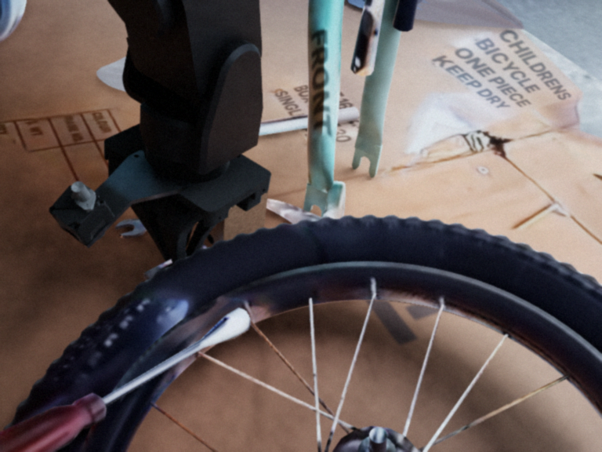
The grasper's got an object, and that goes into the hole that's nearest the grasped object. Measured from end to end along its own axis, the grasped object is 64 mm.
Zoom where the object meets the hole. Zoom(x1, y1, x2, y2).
zoom(150, 190, 250, 290)
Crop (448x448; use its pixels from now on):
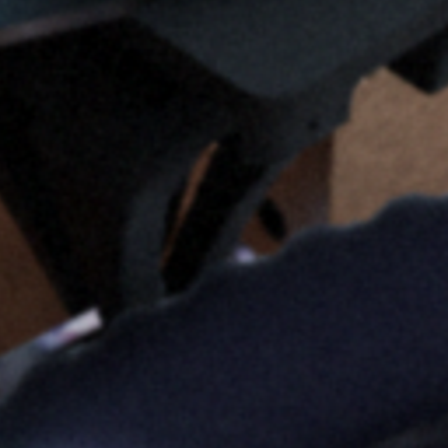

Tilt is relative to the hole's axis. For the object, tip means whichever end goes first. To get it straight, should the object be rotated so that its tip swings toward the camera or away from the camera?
Toward the camera

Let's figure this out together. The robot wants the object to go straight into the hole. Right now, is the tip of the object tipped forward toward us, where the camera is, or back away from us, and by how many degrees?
Back away from us, 14 degrees.

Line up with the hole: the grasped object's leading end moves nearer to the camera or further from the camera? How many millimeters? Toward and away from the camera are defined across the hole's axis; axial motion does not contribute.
nearer, 5.2 mm

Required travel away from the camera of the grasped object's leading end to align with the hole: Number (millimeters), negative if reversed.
-5.2

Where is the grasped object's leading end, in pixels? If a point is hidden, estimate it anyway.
(243, 256)

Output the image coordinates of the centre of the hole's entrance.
(271, 219)

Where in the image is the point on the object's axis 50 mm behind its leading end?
(44, 359)

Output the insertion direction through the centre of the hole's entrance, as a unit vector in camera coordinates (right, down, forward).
[0.74, -0.36, 0.57]

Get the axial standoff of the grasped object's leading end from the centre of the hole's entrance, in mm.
5.5 mm

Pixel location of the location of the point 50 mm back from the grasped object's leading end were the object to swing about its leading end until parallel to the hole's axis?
(4, 365)

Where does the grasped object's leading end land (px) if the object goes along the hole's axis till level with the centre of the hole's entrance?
(268, 244)

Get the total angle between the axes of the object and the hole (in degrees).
14°
